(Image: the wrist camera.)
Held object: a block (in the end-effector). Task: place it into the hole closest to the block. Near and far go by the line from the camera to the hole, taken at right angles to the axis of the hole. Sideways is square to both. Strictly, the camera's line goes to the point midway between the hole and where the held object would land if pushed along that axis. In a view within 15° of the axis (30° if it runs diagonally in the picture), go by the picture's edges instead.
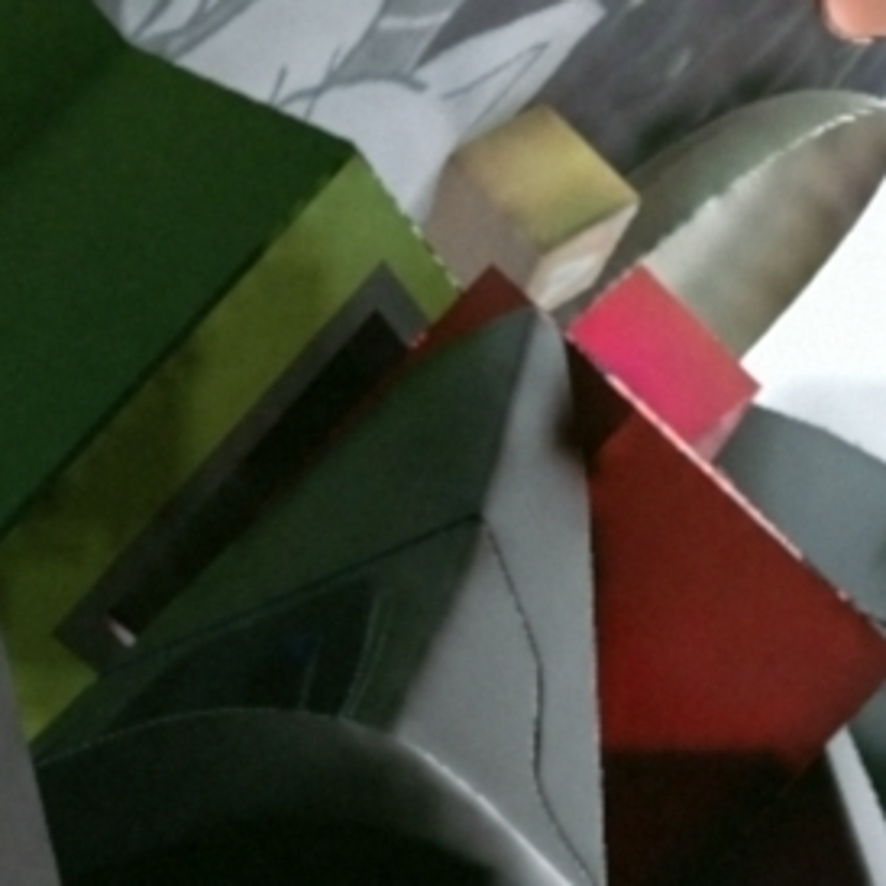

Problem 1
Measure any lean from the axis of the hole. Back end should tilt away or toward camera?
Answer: away

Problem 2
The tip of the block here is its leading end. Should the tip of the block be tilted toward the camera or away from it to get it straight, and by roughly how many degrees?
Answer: Toward the camera, 19°

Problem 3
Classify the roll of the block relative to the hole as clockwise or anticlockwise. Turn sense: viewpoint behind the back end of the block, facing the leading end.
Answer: anticlockwise

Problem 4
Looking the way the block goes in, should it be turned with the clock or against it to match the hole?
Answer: With it

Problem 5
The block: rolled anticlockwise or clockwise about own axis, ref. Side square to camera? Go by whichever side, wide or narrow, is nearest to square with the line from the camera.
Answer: anticlockwise

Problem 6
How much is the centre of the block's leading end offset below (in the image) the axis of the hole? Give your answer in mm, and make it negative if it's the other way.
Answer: -10.8

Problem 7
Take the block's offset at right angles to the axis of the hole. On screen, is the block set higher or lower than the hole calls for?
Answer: higher

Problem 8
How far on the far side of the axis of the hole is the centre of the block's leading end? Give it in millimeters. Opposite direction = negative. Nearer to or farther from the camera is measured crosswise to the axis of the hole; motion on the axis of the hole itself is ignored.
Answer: 0.4

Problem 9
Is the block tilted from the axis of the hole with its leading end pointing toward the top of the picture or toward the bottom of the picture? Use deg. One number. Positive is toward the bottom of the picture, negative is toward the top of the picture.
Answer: -13

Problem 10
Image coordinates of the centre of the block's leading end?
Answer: (486, 503)

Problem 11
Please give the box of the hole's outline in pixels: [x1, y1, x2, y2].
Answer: [100, 307, 537, 799]

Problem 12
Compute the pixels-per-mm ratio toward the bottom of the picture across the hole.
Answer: 12.1

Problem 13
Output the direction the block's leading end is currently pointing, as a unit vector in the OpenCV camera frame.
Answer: [-0.28, -0.23, 0.93]

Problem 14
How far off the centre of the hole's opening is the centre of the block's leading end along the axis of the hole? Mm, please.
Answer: 9.6 mm

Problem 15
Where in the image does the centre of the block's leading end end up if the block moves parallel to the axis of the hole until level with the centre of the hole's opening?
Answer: (414, 457)

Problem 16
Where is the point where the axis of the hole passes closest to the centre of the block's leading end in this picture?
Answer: (410, 614)
